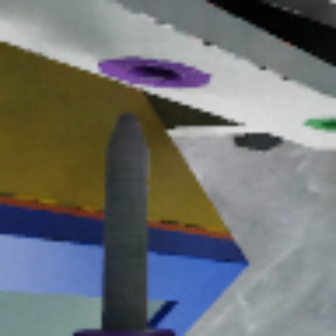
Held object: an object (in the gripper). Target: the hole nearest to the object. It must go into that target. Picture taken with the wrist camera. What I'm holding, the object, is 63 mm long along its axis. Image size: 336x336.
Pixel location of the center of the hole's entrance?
(154, 74)

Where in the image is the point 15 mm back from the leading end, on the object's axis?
(126, 223)

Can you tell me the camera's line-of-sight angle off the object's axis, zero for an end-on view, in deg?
77

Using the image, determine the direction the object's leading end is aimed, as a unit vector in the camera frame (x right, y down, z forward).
[-0.01, -0.93, 0.37]

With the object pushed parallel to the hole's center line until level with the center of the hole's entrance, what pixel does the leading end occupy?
(133, 66)

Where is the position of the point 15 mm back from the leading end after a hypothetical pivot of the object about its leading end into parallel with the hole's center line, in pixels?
(113, 223)

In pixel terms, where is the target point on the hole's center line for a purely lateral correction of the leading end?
(148, 121)

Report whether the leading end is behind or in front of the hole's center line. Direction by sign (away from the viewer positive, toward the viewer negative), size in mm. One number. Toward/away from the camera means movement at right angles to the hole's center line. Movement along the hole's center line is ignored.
-3.2

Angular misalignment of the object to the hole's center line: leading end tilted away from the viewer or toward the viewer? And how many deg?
2° away

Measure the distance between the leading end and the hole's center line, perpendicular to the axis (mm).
4.5
